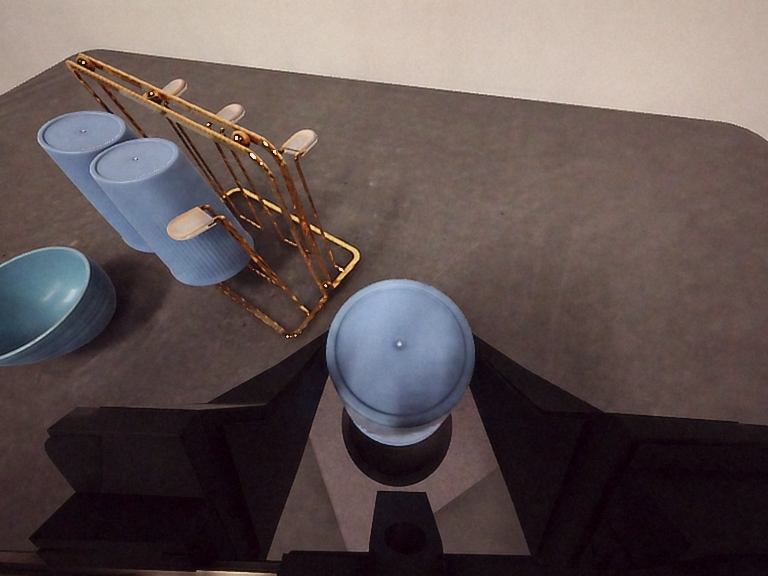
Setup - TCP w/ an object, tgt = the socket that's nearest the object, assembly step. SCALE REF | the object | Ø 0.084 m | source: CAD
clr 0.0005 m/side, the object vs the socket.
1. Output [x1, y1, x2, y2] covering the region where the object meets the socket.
[220, 230, 560, 570]
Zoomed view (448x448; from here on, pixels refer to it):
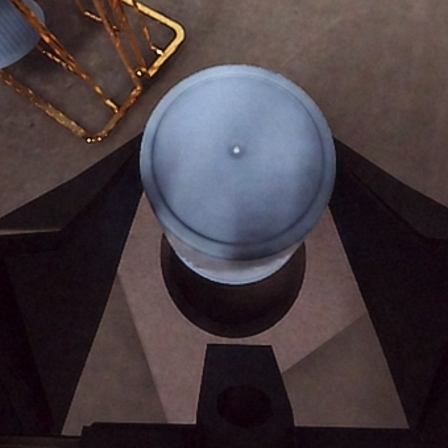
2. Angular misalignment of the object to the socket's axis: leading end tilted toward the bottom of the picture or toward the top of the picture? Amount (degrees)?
0.7 deg up
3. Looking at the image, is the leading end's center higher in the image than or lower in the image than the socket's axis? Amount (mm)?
25 mm higher
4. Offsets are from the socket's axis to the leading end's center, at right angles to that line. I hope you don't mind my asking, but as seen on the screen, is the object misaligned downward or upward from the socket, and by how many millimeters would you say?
Upward, 25 mm
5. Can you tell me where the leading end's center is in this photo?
(233, 198)
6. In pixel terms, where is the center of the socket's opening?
(232, 247)
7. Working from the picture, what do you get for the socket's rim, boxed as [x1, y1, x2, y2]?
[160, 173, 305, 338]
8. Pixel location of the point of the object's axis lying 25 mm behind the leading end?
(233, 192)
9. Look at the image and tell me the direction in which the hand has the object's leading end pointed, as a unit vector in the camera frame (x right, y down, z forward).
[0.04, 0.45, 0.89]
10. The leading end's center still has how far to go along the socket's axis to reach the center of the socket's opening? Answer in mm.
Unclear from nearly end-on: probably 4 to 27 mm. A side view would settle it.
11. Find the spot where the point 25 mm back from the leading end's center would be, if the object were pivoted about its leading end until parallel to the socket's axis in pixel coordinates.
(233, 191)
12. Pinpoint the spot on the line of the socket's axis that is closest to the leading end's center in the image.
(232, 247)
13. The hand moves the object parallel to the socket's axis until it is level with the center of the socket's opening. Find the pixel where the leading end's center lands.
(232, 202)
